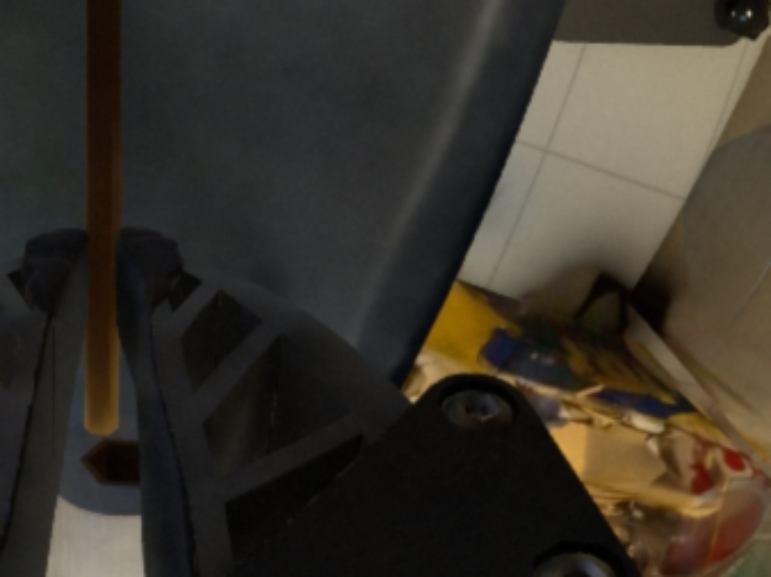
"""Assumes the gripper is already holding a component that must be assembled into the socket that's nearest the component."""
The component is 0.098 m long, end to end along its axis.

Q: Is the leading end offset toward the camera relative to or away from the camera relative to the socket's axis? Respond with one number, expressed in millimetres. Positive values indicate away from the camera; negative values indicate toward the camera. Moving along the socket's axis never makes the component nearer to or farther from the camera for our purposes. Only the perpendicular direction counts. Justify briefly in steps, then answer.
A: Leading end at (101, 427), socket at (124, 462)
Gap along the axis ≈ 8.1 mm
Pushed straight in, it lands at (101, 469)
Its miss has a component of 7.0 px toward the camera
Scale that way ≈ 4.13 px/mm
Offset = 7.0 / 4.13 = 1.7 mm
Final answer: -1.7

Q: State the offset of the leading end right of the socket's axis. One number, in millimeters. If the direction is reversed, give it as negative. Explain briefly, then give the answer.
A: Leading end at (101, 427), socket at (124, 462)
Gap along the axis ≈ 8.1 mm
Pushed straight in, it lands at (101, 469)
Its miss has a component of 23.1 px left
Scale that way ≈ 6.76 px/mm
Offset = 23.1 / 6.76 = 3.4 mm
Final answer: -3.4

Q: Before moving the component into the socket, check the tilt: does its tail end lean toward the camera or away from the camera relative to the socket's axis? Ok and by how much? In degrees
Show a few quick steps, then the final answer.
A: If it were straight, the component would be seen about 53° from end-on
It's seen about 60° from end-on
Its tail end leans 60 - 53 = 7° away from the camera, so its leading end points toward the camera
Final answer: away, 7 deg

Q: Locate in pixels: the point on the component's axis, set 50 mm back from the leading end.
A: (103, 84)

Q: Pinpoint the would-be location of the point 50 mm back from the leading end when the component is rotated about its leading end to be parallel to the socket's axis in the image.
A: (102, 94)

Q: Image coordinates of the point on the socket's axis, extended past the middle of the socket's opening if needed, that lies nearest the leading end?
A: (125, 420)
